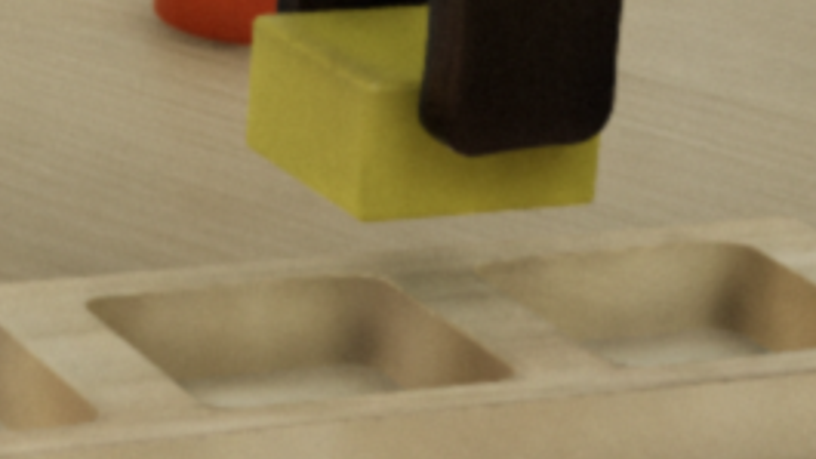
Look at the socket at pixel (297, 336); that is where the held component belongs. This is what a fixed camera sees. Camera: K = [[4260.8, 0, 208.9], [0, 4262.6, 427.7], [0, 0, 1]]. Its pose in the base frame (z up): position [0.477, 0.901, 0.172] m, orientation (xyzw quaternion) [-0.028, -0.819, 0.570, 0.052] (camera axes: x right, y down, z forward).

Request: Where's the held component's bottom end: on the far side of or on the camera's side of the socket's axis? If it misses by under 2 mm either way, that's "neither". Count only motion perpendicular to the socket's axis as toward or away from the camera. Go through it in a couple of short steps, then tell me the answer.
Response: Bottom at (417, 177), socket at (297, 336)
Gap along the axis ≈ 13.2 mm
Pushed straight in, it lands at (409, 283)
Its miss has a component of 61.1 px away from the camera
Scale that way ≈ 2.71 px/mm
Offset = 61.1 / 2.71 = 22.5 mm
=> Far side
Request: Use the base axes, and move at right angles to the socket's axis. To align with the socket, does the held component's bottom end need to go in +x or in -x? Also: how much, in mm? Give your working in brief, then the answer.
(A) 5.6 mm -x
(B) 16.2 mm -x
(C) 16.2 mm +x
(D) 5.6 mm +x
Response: Move right ≈ -12.7 mm, along [-0.99, 0.16, 0.00]
Move away from the camera ≈ -22.6 mm, along [-0.16, -0.99, 0.00]
x: -12.7 × -0.99 + -22.6 × -0.16 = 16.2 mm
=> C
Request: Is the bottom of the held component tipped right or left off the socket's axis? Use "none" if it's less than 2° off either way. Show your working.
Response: Bottom at (417, 177)
10 mm back along its center line: (423, 95)
If it were straight, that would be at (423, 95)
The difference has a component of 0.4 px right
At about 8.52 px/mm, that's 0.4 / 8.52 = 0.0 mm
Its top leans asin(0.0 / 10) = 0° that way
=> none
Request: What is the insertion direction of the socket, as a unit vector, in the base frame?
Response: [0.00, 0.00, -1.00]
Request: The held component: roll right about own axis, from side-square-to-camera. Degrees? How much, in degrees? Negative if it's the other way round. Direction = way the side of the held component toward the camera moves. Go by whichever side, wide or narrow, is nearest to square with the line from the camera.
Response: 28
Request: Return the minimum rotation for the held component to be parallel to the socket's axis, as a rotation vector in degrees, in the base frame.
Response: [0, 0, 0]
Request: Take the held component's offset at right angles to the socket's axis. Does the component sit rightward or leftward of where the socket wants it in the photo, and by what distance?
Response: Rightward, 12.7 mm
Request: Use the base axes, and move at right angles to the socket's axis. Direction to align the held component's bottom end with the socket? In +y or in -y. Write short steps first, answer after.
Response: Move right ≈ -12.7 mm, along [-0.99, 0.16, 0.00]
Move away from the camera ≈ -22.6 mm, along [-0.16, -0.99, 0.00]
y: -12.7 × 0.16 + -22.6 × -0.99 = 20.3 mm
=> +y
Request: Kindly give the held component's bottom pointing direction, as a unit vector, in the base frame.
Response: [0.01, 0.00, -1.00]
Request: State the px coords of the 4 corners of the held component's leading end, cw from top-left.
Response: (242, 148), (470, 131), (597, 206), (359, 226)
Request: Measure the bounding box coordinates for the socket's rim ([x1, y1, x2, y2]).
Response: [73, 270, 529, 410]
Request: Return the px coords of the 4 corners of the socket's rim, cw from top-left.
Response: (73, 297), (375, 270), (529, 378), (210, 410)
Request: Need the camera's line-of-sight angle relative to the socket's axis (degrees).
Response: 71°
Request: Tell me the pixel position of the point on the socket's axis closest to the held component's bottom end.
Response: (304, 226)
